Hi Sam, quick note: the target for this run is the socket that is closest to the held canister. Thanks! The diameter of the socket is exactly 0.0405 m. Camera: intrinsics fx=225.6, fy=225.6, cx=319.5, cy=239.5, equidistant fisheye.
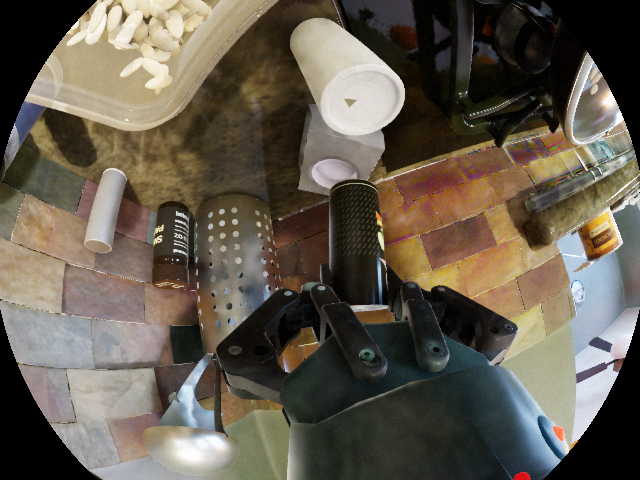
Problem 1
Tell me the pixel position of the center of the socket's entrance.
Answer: (334, 175)
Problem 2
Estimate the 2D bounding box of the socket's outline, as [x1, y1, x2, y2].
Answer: [311, 159, 356, 189]
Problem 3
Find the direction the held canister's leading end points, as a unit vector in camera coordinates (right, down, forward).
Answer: [0.00, -0.93, 0.37]
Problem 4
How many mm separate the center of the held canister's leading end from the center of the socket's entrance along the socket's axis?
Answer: 23 mm
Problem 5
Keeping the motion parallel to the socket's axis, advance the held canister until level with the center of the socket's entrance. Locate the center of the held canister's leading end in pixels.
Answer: (354, 171)
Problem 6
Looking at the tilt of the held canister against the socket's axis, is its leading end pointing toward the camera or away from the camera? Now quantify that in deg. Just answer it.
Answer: toward, 4°
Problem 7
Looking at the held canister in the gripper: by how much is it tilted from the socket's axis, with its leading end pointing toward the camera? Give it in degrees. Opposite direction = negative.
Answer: 4
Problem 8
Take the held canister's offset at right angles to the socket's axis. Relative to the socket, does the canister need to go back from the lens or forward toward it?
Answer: Back from the lens, 7 mm.
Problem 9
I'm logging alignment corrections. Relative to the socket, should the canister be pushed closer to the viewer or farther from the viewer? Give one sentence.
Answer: It should be pushed farther from the viewer.
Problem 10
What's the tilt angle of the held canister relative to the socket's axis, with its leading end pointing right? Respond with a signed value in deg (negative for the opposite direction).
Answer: -7
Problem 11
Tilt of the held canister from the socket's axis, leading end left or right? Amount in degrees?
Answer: left, 7°
